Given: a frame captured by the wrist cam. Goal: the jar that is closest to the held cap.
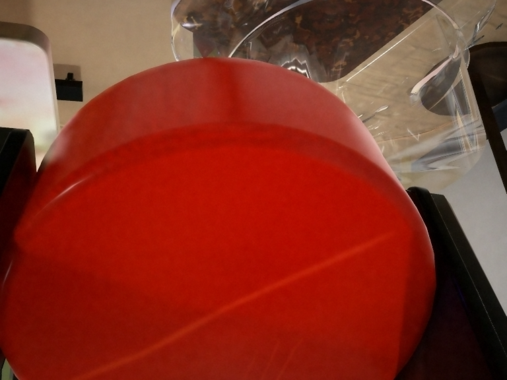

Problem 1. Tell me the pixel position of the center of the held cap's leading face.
(217, 229)
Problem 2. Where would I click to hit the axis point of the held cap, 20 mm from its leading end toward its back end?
(227, 320)
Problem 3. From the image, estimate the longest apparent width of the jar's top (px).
264 px
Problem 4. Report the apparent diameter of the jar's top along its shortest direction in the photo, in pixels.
113 px
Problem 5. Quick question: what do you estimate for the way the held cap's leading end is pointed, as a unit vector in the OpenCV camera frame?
[-0.12, -0.52, 0.84]
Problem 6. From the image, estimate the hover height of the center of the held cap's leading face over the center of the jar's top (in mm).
15 mm
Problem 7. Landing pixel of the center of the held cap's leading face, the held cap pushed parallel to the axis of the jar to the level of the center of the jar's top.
(213, 146)
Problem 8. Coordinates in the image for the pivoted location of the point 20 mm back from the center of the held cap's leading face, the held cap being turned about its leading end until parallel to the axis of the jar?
(223, 358)
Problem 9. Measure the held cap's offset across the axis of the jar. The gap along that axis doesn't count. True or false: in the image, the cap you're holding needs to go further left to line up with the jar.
False
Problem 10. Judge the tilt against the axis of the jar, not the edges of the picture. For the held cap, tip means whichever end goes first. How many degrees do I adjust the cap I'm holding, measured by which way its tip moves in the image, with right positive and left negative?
7°
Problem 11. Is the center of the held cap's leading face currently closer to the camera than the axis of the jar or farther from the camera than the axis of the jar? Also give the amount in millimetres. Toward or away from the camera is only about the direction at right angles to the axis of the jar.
Closer, 17 mm
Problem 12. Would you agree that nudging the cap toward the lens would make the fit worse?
Yes
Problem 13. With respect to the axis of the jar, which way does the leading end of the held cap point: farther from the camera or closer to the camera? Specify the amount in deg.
Farther, 33 deg
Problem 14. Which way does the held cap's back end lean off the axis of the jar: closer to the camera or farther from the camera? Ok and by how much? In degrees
Closer, 33 deg
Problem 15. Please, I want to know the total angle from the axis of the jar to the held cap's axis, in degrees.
33 deg
